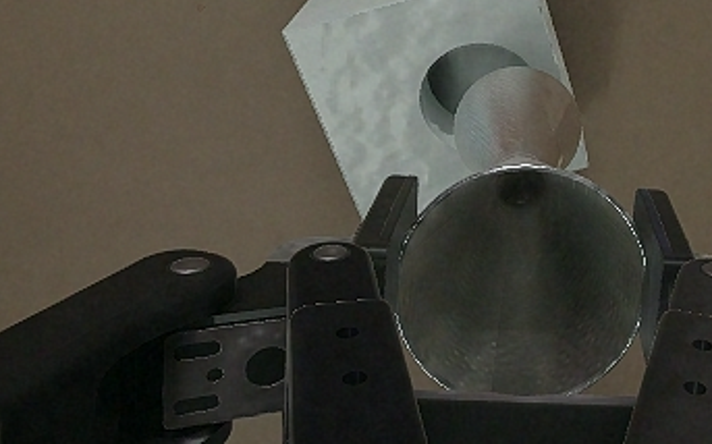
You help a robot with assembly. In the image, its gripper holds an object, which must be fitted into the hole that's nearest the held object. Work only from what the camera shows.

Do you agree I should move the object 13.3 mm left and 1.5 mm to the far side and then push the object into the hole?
Not yet. Swing the object's rear end 11.5° to the far side, pivoting on its leading end. Then make that move, and guide it straight in.
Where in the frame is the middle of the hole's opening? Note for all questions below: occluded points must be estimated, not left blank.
(480, 99)
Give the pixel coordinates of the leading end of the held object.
(518, 128)
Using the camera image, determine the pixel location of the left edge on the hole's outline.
(419, 97)
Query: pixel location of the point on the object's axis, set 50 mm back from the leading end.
(519, 176)
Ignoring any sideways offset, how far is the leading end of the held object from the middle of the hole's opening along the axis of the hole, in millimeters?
25.7 mm
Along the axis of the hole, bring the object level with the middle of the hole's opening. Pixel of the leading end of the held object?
(517, 97)
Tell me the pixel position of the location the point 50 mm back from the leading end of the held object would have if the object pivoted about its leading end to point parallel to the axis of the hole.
(519, 210)
